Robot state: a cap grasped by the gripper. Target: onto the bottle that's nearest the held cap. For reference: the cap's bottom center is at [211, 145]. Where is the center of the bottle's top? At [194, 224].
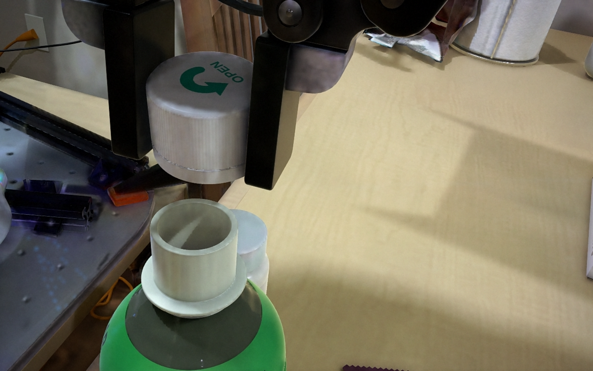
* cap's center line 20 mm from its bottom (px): [207, 82]
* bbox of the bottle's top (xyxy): [149, 198, 238, 254]
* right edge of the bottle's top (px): [238, 223]
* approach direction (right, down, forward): [-0.11, 0.81, 0.58]
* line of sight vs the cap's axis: 51°
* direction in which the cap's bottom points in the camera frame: [-0.08, 0.72, 0.69]
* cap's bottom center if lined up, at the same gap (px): [194, 155]
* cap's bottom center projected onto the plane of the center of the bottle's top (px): [210, 213]
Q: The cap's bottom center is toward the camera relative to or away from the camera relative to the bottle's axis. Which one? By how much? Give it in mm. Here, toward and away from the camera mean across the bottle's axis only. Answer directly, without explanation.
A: away, 5.1 mm
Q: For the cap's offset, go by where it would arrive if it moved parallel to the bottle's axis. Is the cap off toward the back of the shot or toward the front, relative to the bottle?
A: Toward the back
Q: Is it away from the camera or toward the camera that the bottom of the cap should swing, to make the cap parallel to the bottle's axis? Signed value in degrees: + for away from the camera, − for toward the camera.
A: -8
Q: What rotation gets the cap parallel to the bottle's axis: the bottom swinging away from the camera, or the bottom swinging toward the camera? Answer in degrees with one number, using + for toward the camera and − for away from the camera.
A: 8
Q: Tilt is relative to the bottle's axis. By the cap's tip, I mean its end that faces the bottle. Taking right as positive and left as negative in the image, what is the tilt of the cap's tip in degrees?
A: 3°
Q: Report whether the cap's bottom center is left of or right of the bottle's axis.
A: right
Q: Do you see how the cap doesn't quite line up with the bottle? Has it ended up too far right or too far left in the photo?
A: It's ended up too far right.
